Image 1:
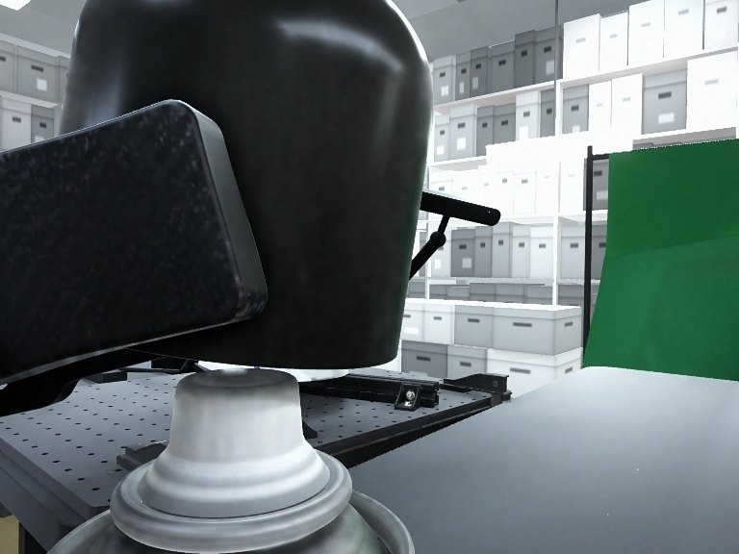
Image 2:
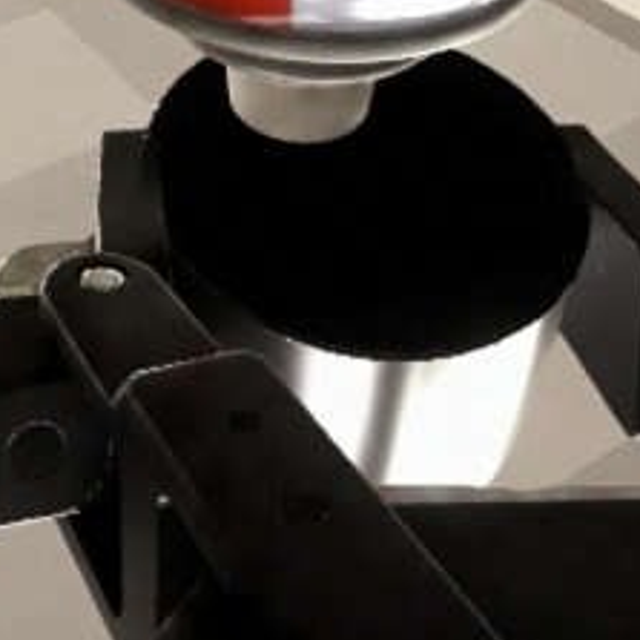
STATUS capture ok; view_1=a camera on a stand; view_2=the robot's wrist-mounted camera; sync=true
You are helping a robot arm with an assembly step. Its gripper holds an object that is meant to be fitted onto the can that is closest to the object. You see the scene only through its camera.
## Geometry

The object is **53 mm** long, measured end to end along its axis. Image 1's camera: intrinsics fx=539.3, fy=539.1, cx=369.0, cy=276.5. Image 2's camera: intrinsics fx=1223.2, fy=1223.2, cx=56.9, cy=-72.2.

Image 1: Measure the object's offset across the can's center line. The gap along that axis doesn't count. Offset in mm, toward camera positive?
-8 mm
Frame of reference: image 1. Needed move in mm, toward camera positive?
8 mm
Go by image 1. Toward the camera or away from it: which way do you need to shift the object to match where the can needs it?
Toward
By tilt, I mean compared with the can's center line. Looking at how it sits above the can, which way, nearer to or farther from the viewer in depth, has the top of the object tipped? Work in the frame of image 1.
Toward the viewer
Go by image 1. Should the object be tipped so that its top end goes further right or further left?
left
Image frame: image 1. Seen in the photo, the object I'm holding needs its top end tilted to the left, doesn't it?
Yes
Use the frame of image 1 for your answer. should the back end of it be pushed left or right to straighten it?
left
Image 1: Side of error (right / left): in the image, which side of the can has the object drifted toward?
Left
